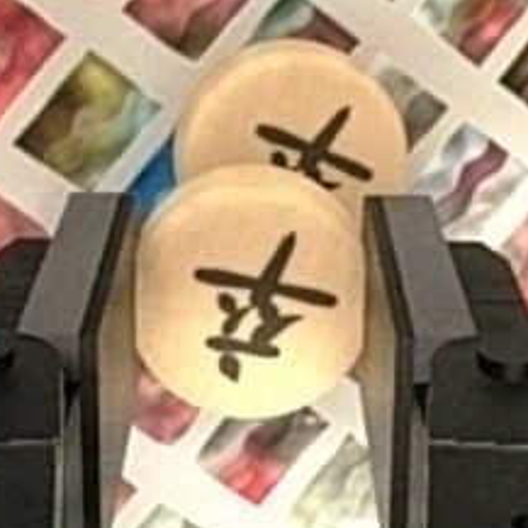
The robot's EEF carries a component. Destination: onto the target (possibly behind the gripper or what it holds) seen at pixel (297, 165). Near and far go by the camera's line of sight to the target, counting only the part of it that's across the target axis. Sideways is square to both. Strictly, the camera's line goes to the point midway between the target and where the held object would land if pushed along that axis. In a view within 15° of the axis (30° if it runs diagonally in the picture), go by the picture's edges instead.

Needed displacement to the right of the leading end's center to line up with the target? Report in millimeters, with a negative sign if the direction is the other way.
10.0
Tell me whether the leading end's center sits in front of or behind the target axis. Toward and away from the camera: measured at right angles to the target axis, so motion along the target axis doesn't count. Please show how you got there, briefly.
Leading end at (250, 274), target at (297, 165)
Gap along the axis ≈ 1.8 mm
Pushed straight on, it lands at (248, 269)
Its miss has a component of 67.7 px away from the viewer
Scale that way ≈ 8.79 px/mm
Offset = 67.7 / 8.79 = 7.7 mm
So: behind
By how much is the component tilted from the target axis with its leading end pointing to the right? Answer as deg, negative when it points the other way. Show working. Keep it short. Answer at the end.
Leading end at (250, 274)
10 mm back along its center line: (249, 306)
If it were straight, that would be at (263, 304)
The difference has a component of 12.9 px to the left
At about 9.9 px/mm, that's 12.9 / 9.9 = 1.3 mm
Its back end leans asin(1.3 / 10) = 7° that way, so its leading end points to the right
So: 7
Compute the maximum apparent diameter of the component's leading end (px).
235
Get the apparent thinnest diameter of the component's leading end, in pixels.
224
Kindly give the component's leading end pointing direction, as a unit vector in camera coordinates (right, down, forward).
[-0.03, -0.18, 0.98]
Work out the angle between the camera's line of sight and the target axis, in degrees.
16
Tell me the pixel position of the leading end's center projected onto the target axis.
(300, 169)
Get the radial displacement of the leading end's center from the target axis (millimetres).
12.6
